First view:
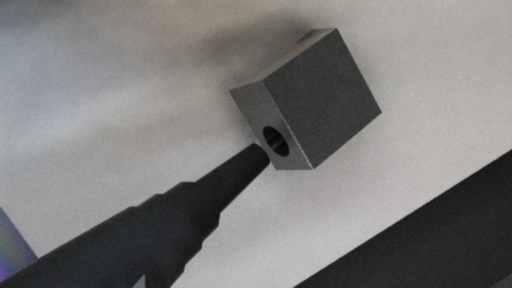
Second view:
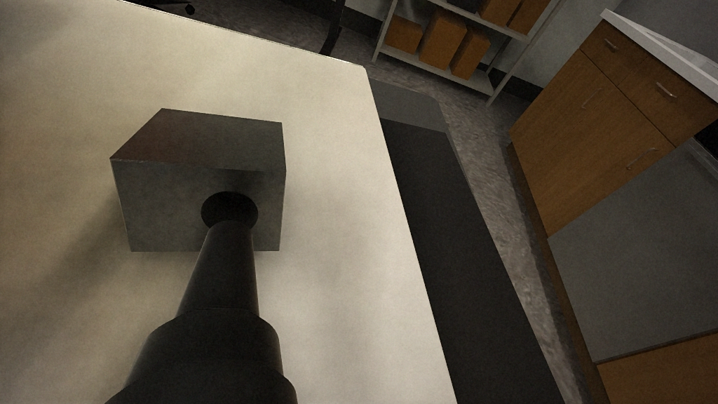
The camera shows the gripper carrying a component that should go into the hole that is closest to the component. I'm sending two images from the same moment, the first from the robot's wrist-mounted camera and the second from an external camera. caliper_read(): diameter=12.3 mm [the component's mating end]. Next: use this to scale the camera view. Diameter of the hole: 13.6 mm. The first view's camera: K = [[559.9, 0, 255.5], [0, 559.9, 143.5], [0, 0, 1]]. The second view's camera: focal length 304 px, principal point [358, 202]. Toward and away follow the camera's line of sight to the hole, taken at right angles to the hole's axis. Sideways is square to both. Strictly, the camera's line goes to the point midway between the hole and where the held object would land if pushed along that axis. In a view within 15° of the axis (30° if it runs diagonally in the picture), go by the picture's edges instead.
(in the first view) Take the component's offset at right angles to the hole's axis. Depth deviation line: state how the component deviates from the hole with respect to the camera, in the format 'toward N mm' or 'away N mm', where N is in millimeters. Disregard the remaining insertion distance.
away 1.8 mm
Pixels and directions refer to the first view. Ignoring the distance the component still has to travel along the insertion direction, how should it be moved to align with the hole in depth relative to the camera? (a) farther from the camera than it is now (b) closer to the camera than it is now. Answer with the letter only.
b
